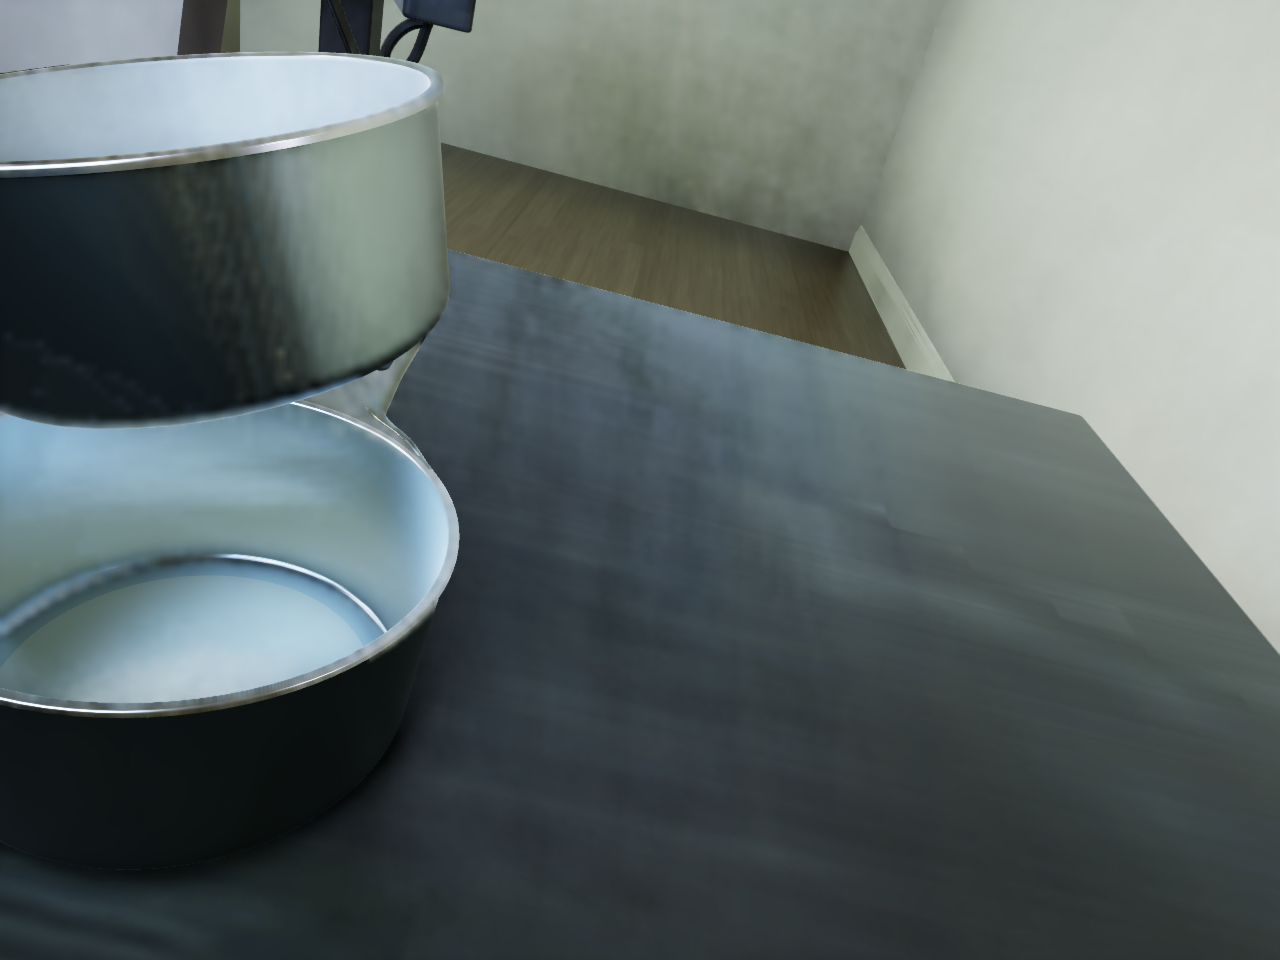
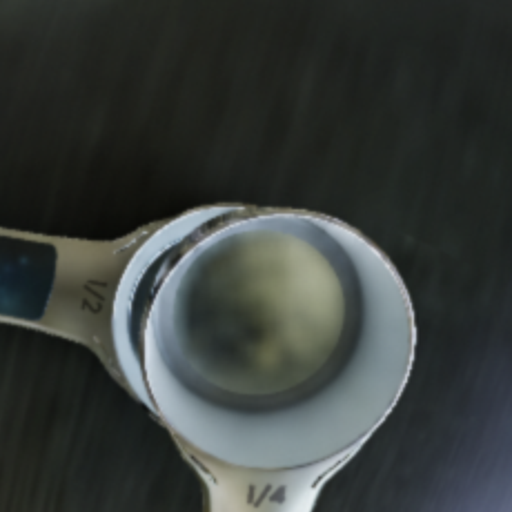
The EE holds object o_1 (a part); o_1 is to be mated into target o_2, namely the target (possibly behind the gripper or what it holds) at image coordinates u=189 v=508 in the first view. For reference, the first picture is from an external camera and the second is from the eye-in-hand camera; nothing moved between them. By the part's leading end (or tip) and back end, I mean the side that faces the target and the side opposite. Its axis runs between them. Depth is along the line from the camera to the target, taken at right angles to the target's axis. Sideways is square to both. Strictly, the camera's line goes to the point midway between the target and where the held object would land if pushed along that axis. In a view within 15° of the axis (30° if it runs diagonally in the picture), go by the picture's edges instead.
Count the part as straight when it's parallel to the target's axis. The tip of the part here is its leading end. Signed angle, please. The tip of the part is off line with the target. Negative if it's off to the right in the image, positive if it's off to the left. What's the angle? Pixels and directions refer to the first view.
-15°
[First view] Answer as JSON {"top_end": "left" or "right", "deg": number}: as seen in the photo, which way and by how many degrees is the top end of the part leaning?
{"top_end": "left", "deg": 15}
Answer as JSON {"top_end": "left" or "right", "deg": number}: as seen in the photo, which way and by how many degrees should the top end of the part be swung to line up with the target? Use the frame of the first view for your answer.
{"top_end": "right", "deg": 15}
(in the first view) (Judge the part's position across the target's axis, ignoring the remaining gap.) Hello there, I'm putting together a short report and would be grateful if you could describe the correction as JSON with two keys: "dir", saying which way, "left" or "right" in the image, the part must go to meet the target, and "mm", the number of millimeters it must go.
{"dir": "left", "mm": 4}
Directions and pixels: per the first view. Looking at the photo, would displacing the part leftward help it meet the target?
Yes
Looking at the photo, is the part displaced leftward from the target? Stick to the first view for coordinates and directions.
No
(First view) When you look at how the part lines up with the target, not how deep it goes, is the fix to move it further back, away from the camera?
Yes
